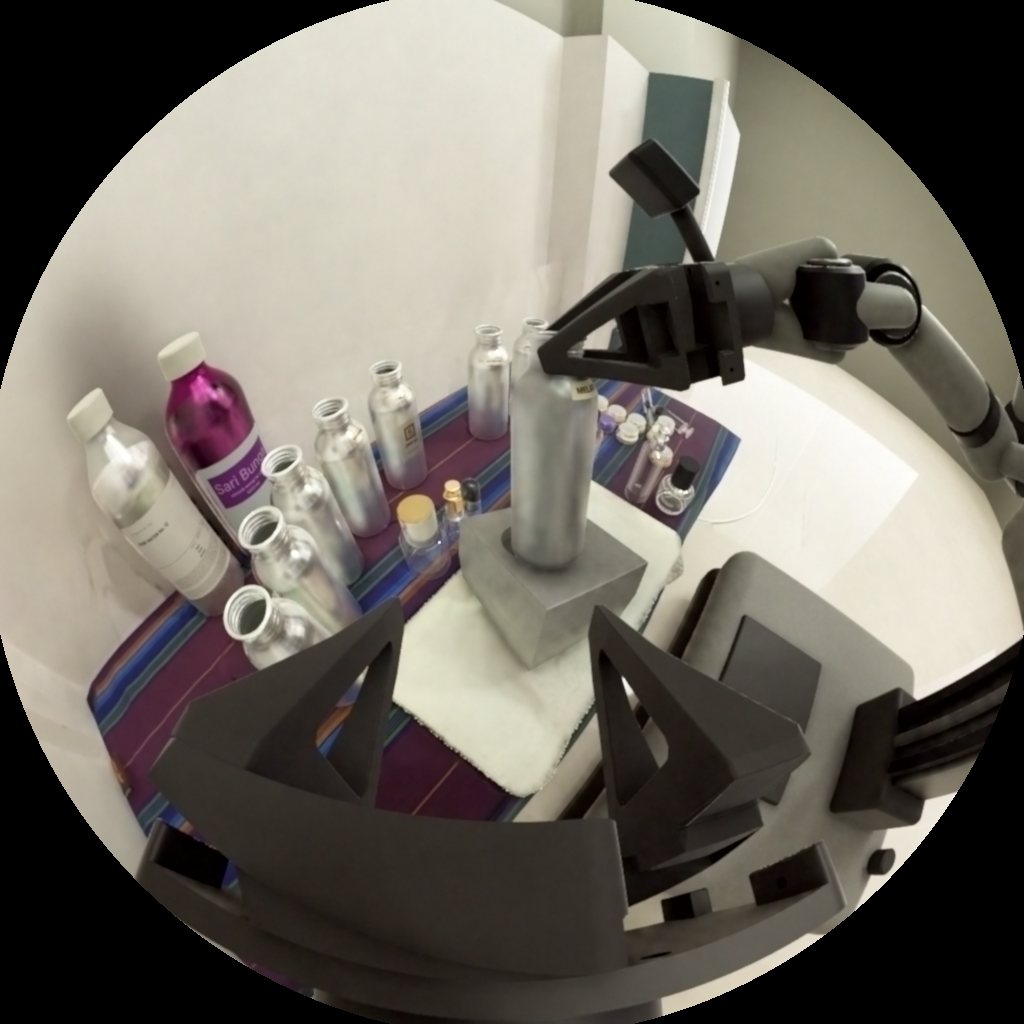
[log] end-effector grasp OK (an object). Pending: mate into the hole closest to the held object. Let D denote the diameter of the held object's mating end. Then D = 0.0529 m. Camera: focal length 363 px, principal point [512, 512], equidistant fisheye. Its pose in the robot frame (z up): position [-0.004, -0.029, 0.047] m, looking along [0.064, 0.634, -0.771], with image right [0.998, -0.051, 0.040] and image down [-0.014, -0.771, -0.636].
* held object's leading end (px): [547, 546]
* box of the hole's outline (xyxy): [501, 523, 569, 563]
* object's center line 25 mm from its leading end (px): [548, 518]
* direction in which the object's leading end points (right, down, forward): [0.00, 0.84, 0.55]
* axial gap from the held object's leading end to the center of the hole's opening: 4.3 mm
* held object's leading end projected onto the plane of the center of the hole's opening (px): [546, 551]
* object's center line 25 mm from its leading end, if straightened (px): [552, 518]

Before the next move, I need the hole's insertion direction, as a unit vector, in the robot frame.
[-0.09, -0.34, -0.94]

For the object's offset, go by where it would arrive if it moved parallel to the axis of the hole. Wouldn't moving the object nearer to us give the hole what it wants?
No

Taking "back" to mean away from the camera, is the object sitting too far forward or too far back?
too far forward

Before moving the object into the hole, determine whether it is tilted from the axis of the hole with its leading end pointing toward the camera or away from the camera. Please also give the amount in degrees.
away, 4 degrees

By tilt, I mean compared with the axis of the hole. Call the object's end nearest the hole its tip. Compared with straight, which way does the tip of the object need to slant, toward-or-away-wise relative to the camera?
Toward the camera

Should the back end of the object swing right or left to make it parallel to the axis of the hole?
right

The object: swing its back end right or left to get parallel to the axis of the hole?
right

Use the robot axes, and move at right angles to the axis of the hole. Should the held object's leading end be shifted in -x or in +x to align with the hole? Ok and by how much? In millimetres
-x, 6.8 mm

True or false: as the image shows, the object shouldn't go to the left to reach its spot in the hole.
False

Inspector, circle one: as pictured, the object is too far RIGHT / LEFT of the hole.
Right

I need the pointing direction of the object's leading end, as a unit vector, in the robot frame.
[0.02, -0.30, -0.95]

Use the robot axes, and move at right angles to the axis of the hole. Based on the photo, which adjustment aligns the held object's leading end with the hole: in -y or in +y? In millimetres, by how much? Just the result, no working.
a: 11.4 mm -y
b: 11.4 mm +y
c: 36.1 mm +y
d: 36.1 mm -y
b

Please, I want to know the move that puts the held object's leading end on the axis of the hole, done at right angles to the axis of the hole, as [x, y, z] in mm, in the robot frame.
[-6.8, 11.4, -3.5]
